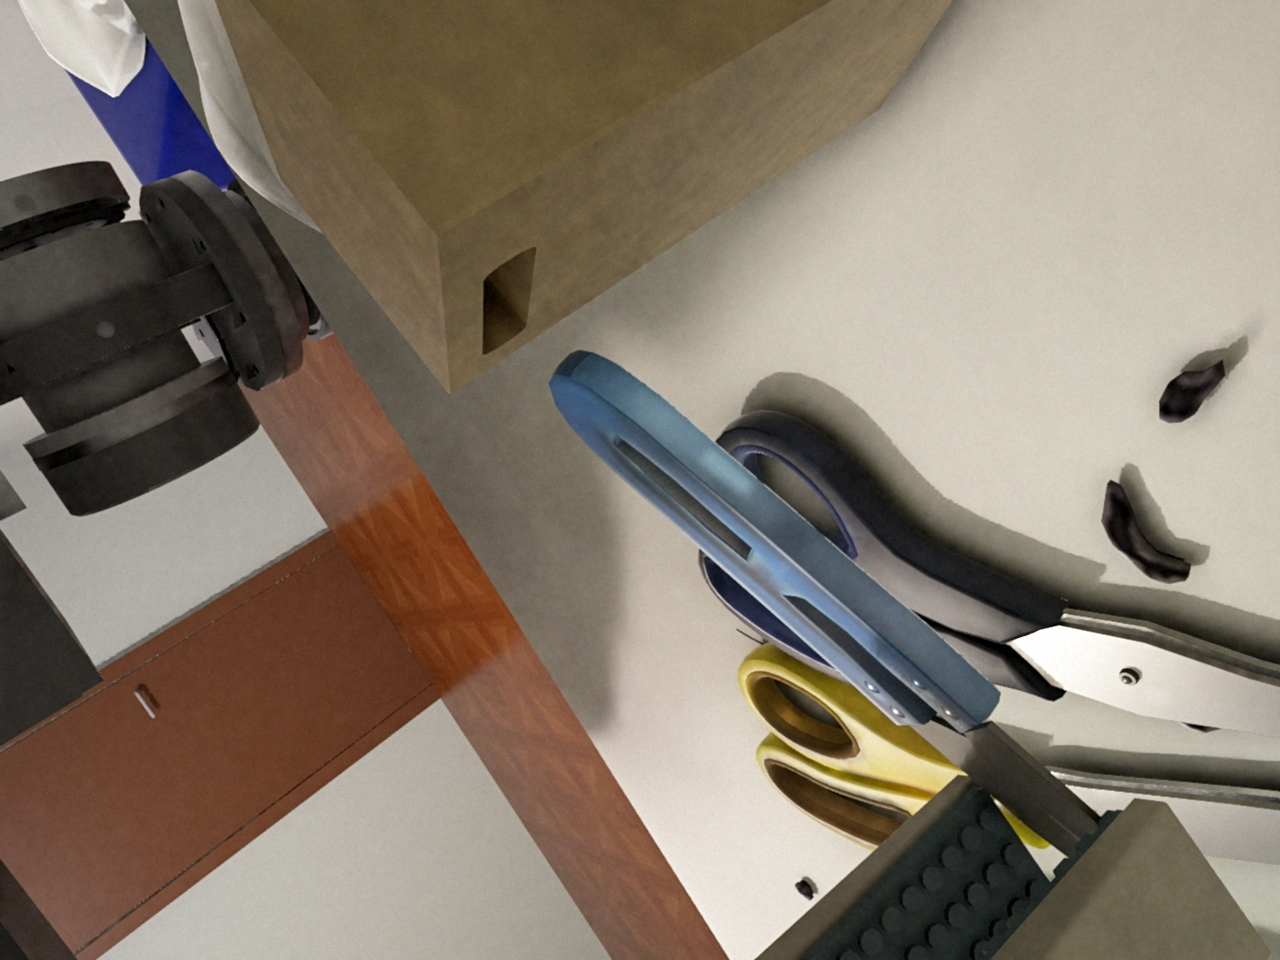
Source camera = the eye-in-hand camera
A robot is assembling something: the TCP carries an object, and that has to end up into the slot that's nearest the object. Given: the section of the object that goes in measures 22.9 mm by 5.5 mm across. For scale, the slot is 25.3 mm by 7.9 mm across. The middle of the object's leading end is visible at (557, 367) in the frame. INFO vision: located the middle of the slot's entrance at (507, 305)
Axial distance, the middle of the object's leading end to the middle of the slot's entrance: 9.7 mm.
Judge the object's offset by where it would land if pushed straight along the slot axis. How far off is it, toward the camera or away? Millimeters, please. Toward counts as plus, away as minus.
-4.1 mm
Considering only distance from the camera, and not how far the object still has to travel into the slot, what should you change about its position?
Move it closer to the camera
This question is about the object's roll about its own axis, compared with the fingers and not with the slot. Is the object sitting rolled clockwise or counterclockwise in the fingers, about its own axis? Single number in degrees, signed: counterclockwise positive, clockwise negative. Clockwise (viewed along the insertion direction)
4
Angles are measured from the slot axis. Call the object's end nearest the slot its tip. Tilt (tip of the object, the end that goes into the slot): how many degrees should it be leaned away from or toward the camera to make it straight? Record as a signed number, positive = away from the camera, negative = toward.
2°
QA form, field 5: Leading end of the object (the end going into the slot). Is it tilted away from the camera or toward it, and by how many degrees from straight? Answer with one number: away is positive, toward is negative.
-2°
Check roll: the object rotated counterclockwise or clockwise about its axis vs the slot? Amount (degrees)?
counterclockwise, 1°
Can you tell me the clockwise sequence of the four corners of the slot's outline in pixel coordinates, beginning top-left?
(483, 275), (537, 242), (526, 329), (482, 358)
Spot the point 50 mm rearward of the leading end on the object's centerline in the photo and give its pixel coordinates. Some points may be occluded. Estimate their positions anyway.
(839, 615)
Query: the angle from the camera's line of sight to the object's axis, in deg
78°
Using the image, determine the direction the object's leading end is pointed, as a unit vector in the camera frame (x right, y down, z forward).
[-0.75, -0.66, 0.05]
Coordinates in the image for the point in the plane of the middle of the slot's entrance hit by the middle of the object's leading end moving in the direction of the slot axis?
(514, 313)
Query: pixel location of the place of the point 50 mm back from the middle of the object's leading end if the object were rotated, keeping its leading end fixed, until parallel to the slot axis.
(793, 662)
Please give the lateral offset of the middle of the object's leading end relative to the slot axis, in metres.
0.0041 m
